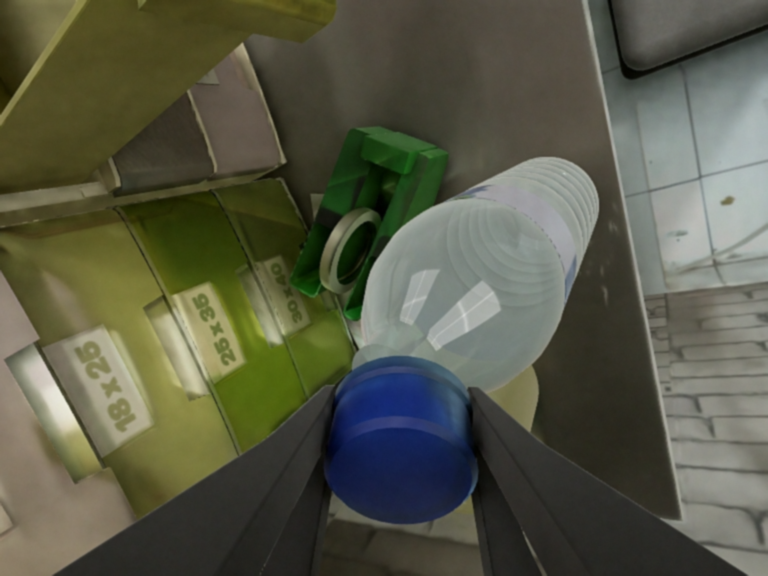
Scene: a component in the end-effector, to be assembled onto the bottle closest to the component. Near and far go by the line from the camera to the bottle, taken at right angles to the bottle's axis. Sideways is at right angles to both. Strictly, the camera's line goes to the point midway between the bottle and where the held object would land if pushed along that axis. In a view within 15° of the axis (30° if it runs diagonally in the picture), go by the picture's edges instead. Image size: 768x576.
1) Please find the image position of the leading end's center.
(401, 411)

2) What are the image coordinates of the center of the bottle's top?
(385, 379)

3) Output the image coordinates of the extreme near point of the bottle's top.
(404, 356)

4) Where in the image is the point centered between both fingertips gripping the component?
(401, 404)

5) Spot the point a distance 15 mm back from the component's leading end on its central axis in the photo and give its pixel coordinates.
(400, 460)

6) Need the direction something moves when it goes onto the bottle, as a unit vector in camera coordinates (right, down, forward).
[0.48, -0.35, 0.80]

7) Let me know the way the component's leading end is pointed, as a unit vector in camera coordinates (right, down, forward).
[0.06, -0.46, 0.88]

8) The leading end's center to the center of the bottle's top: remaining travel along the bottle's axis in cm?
2.4 cm

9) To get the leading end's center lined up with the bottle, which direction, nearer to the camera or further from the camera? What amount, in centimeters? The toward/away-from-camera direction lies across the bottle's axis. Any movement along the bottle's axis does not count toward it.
1.9 cm further

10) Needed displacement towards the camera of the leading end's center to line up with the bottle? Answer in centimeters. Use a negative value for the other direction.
-1.9

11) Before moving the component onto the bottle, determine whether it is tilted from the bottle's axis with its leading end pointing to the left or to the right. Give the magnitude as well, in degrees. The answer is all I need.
24° left
